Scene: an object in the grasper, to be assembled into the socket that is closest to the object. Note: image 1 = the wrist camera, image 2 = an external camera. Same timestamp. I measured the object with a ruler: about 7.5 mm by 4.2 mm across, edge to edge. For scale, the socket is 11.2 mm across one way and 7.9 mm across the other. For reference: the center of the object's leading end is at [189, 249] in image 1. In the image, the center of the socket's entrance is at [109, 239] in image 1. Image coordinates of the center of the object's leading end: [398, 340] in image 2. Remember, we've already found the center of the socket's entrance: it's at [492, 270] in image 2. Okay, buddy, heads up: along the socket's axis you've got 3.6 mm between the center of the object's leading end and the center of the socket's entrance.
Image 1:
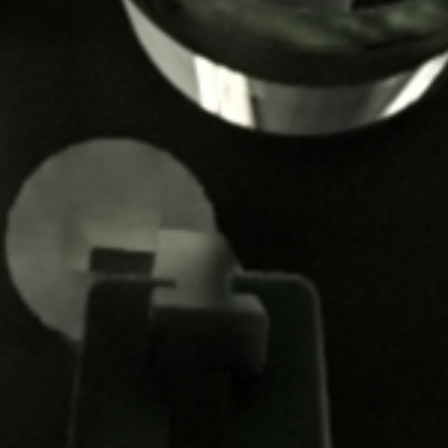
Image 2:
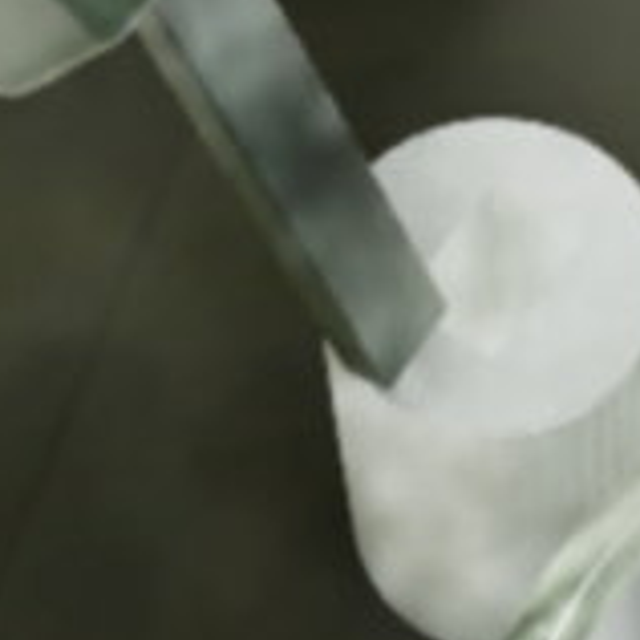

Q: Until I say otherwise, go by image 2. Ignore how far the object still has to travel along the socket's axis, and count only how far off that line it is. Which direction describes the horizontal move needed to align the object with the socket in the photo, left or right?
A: Right
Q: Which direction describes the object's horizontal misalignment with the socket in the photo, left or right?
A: Left
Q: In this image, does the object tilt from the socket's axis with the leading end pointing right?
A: Yes
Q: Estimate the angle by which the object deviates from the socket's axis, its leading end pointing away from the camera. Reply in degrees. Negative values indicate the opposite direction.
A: -8
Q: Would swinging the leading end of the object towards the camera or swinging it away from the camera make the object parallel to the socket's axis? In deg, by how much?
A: 8° away
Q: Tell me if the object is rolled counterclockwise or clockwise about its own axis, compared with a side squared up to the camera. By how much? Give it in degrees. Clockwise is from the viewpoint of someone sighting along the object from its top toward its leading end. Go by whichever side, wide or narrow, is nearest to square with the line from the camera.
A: 28° counterclockwise
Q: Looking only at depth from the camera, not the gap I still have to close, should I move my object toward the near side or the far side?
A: Toward the far side.
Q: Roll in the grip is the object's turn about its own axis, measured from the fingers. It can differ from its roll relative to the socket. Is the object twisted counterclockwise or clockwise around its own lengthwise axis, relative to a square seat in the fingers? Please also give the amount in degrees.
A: 2° clockwise
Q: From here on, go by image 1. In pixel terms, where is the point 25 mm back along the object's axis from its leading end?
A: [195, 277]
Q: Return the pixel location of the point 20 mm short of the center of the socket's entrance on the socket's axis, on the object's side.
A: [92, 201]
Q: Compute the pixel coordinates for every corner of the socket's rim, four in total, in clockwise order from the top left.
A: [66, 201], [161, 210], [154, 277], [58, 268]
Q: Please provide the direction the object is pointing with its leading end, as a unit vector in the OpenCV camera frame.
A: [0.00, 0.08, 1.00]
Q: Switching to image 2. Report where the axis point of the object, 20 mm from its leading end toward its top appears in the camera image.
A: [298, 171]
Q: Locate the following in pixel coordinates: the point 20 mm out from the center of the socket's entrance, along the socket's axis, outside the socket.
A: [479, 120]
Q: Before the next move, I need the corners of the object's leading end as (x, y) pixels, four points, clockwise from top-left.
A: [406, 286], [453, 307], [391, 395], [344, 373]
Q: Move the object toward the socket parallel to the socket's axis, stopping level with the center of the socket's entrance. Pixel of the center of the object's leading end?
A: [402, 365]
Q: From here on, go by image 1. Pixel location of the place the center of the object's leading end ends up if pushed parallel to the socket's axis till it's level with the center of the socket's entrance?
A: [190, 255]
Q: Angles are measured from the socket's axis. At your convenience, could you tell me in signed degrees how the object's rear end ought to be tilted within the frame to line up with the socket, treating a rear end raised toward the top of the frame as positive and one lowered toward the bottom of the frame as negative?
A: +16°
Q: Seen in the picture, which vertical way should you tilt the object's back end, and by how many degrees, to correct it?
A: Up, 16°
